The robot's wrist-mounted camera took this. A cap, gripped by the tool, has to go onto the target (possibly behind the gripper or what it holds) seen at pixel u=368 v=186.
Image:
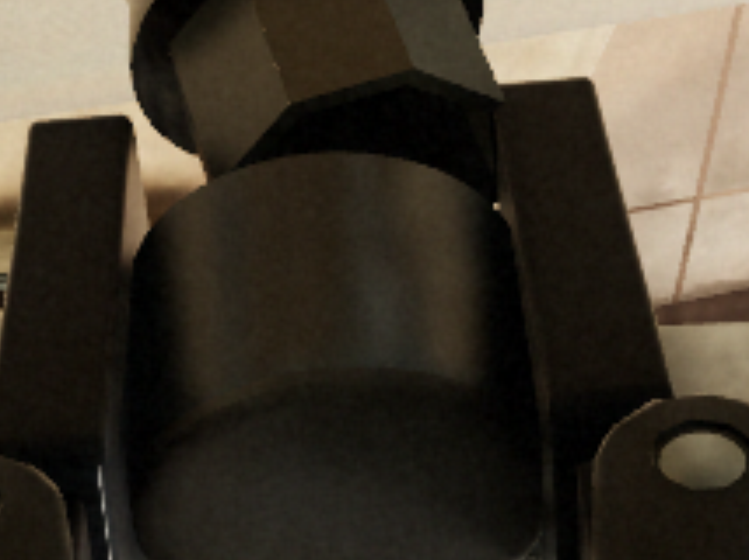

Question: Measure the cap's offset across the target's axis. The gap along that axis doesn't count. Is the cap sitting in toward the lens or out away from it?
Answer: out
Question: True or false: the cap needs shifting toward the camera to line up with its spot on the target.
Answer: True
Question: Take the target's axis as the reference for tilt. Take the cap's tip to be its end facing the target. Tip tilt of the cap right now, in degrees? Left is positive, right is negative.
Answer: -12°
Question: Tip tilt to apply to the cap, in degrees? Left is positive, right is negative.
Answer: +12°
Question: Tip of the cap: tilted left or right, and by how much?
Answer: Right by 12°
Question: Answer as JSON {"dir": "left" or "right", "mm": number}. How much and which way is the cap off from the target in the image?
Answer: {"dir": "left", "mm": 5}
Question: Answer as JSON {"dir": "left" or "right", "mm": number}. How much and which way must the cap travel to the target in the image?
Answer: {"dir": "right", "mm": 5}
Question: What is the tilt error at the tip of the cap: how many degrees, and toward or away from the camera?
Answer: 3° away from the camera
